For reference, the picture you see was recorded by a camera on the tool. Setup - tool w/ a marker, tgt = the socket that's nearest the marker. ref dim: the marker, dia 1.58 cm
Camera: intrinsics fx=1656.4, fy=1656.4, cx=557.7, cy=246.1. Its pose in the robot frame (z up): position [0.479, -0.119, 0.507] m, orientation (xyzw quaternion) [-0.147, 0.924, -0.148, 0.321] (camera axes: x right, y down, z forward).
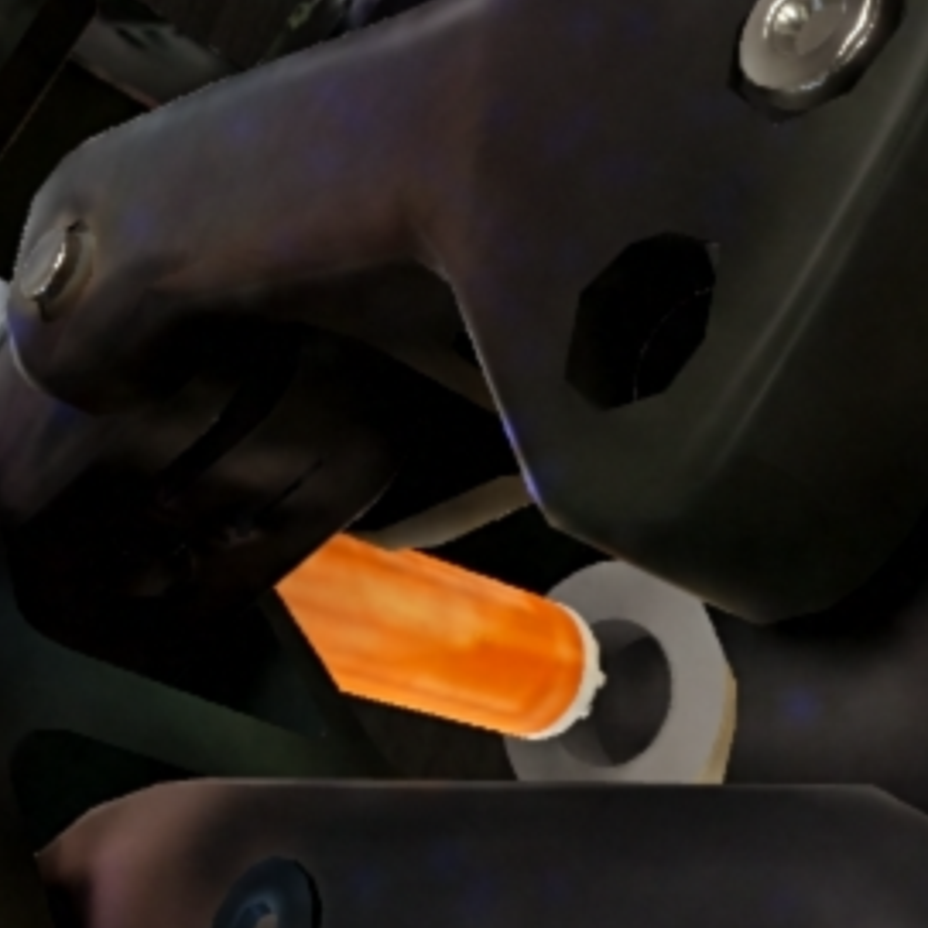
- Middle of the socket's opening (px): (608, 691)
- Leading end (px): (565, 677)
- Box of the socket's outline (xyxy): [548, 618, 672, 767]
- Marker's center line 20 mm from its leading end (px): (463, 645)
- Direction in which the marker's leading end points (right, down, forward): [0.58, 0.37, 0.73]
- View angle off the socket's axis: 33°
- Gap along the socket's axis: 2 mm
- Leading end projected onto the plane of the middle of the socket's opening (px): (572, 679)
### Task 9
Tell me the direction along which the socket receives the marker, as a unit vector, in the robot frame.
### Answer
[0.00, 0.00, -1.00]
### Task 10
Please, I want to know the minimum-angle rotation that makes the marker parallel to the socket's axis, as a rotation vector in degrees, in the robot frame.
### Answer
[0, -2, 0]
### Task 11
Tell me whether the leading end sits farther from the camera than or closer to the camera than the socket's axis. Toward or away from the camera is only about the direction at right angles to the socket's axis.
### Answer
Farther
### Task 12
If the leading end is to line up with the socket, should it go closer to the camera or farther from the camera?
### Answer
Closer
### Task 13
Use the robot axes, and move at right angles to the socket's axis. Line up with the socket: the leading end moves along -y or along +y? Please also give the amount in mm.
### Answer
0 mm
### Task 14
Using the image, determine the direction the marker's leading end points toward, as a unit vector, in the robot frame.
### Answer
[-0.03, -0.01, -1.00]
